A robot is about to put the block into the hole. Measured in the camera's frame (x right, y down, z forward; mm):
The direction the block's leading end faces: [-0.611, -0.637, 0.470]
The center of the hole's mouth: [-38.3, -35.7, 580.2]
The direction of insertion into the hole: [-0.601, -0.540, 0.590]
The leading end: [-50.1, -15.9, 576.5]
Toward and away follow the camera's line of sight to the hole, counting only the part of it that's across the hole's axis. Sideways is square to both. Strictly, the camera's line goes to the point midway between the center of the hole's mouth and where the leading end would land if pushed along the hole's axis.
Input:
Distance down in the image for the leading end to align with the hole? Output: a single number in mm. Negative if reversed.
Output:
-22.6

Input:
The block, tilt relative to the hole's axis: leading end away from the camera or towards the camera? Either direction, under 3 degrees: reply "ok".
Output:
towards

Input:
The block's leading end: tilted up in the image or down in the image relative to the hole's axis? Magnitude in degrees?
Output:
up, 3.5 degrees
